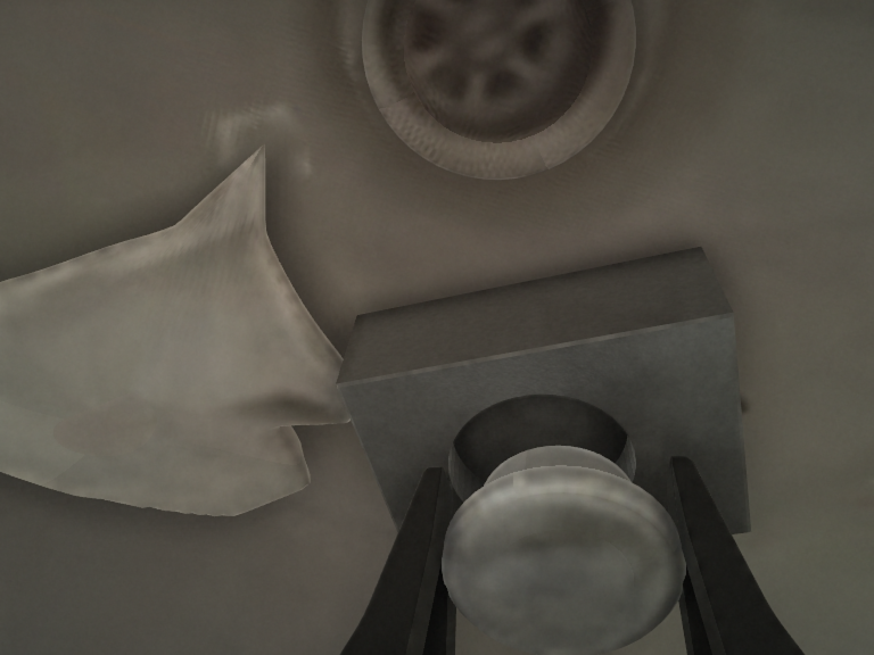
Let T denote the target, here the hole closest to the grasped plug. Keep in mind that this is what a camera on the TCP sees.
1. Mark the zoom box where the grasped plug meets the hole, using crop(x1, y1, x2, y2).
crop(330, 280, 700, 650)
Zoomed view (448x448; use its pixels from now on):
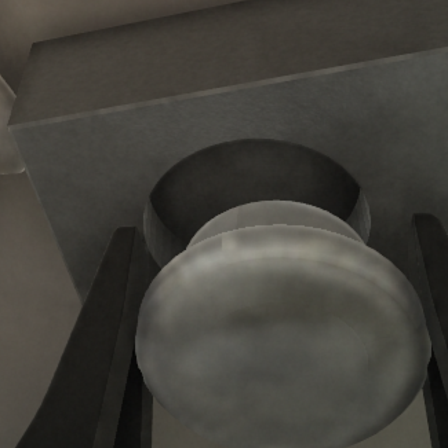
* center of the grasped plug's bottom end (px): (276, 276)
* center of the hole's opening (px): (255, 227)
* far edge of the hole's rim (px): (261, 306)
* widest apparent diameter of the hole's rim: 227 px
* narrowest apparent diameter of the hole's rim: 167 px
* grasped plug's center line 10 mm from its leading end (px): (278, 322)
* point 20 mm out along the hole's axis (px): (260, 320)
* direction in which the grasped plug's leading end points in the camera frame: [0.10, -0.48, 0.87]
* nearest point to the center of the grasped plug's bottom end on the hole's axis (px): (257, 270)
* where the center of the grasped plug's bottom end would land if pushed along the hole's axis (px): (272, 234)
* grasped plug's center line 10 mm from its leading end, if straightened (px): (280, 325)

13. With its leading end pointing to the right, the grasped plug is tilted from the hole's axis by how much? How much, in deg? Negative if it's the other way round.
1

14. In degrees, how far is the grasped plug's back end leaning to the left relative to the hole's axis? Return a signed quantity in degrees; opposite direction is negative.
1

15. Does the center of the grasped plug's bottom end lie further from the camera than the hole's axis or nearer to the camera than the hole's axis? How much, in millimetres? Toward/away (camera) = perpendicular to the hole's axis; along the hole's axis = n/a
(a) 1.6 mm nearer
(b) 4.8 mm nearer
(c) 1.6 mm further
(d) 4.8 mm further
c

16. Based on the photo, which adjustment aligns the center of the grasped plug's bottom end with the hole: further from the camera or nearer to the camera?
nearer

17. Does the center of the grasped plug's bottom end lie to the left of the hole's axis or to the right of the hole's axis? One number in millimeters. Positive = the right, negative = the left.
2.8

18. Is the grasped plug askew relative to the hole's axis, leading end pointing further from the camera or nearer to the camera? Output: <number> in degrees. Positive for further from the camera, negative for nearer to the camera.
4
